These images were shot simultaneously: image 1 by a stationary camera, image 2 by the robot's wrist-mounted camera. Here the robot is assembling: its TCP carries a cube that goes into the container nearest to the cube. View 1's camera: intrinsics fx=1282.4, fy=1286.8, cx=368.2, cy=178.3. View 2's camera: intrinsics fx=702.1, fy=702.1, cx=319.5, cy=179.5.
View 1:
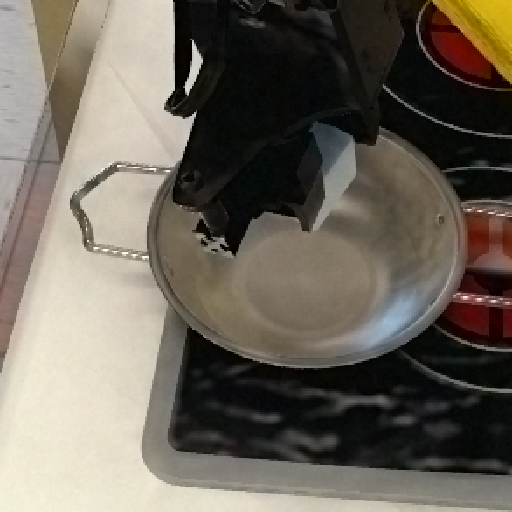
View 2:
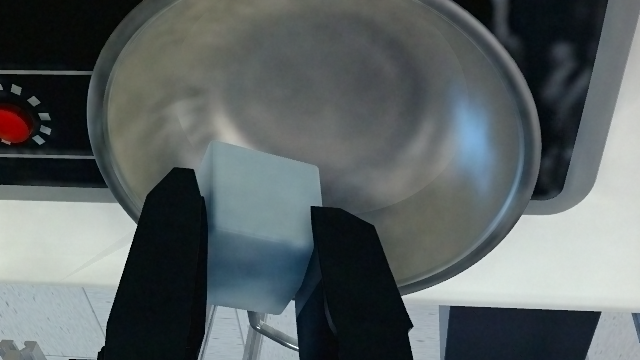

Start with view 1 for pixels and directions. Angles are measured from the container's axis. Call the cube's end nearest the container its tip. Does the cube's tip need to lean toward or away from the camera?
It needs to lean toward the camera.
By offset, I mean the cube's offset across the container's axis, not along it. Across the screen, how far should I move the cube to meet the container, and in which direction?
2.3 mm to the right
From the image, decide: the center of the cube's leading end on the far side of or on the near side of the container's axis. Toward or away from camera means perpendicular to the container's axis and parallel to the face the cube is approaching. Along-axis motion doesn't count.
Far side
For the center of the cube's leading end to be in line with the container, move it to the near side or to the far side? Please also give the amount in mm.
Near side, 13.5 mm
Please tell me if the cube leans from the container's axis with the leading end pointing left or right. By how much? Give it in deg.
Right, 4.5°
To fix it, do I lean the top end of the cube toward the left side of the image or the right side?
Right side
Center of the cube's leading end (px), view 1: (303, 184)
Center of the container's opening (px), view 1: (308, 228)
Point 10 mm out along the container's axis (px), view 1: (309, 208)
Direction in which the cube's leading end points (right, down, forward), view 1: [0.01, 0.49, 0.87]
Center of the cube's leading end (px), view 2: (246, 190)
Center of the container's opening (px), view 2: (307, 166)
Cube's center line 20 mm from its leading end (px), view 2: (248, 262)
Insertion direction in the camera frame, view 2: [0.10, -0.68, 0.73]
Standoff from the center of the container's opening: 4.8 mm
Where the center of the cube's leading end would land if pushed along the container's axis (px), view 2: (250, 175)
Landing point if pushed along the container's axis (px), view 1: (302, 194)
